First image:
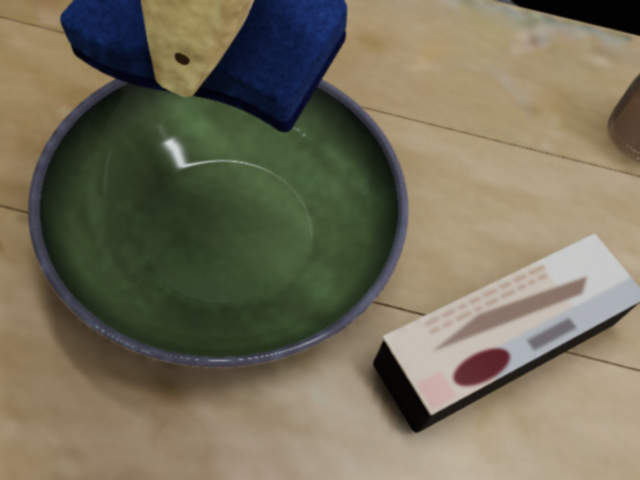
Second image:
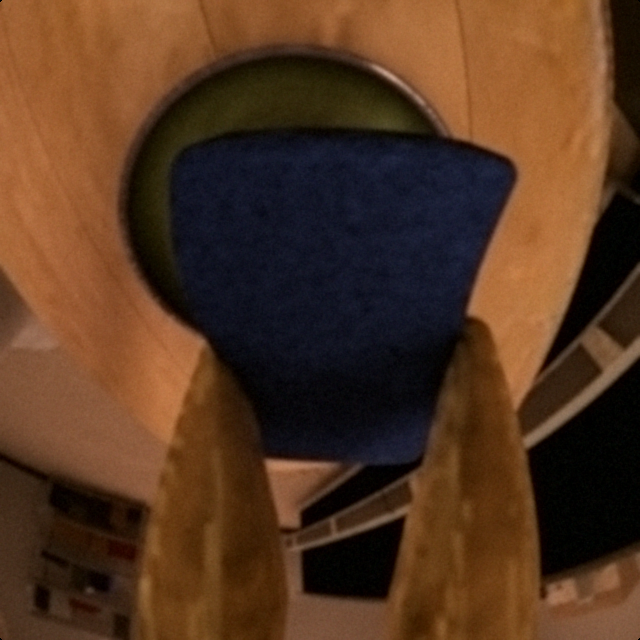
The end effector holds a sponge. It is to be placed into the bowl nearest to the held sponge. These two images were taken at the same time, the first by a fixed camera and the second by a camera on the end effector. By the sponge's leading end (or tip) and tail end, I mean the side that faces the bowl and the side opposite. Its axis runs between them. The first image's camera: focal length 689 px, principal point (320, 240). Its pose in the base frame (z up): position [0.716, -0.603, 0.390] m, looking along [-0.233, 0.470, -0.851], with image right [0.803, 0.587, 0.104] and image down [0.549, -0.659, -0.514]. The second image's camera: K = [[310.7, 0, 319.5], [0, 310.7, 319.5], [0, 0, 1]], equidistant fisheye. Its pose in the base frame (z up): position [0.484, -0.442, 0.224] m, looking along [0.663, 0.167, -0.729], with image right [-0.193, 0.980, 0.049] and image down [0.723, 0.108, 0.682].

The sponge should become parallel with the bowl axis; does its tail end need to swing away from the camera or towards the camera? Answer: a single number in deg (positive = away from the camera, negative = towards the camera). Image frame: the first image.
+3

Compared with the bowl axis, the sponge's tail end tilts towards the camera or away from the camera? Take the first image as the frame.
Towards

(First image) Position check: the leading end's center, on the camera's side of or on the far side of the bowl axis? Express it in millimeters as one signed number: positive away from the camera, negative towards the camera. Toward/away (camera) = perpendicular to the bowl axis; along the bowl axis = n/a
+24.4

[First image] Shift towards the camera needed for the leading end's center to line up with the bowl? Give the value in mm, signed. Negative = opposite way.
+24.4

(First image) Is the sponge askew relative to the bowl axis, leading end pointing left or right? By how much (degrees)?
6° right

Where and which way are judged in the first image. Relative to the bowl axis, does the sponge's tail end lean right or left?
Left
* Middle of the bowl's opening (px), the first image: (224, 187)
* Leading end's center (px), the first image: (210, 44)
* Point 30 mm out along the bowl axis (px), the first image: (223, 154)
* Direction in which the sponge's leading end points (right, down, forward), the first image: [-0.01, 0.47, 0.88]
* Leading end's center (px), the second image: (341, 321)
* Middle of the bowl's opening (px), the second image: (291, 241)
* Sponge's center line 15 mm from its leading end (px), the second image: (341, 355)
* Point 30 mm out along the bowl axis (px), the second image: (289, 271)
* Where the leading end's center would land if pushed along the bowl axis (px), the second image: (324, 213)
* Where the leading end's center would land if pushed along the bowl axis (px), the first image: (215, 152)
